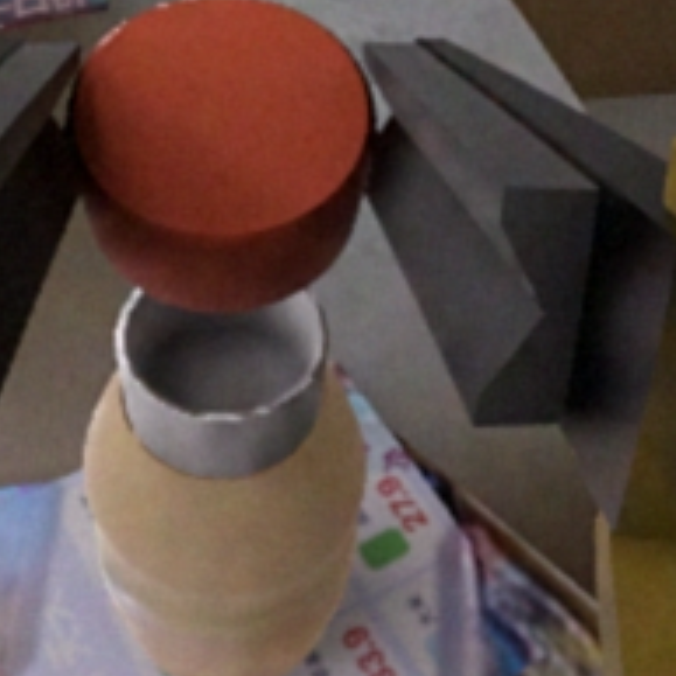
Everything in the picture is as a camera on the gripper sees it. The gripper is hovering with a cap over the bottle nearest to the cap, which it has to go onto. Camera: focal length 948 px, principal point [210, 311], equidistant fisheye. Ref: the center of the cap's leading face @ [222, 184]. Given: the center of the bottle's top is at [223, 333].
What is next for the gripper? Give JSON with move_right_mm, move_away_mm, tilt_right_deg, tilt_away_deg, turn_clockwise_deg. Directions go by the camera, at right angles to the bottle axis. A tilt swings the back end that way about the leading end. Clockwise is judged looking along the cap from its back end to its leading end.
{"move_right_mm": -0.2, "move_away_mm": -2.5, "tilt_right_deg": 0, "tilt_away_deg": 15, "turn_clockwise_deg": 0}
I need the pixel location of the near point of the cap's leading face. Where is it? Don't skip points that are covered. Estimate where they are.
[224, 313]
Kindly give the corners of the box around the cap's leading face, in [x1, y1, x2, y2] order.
[84, 74, 359, 312]
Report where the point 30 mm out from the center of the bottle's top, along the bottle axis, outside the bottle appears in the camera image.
[221, 208]
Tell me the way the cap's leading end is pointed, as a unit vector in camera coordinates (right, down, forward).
[0.02, 0.39, 0.92]
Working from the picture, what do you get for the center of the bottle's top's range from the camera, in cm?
15.9 cm
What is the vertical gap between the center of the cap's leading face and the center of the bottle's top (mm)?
32.4
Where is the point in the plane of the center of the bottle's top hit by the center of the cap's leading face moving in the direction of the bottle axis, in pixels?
[224, 322]
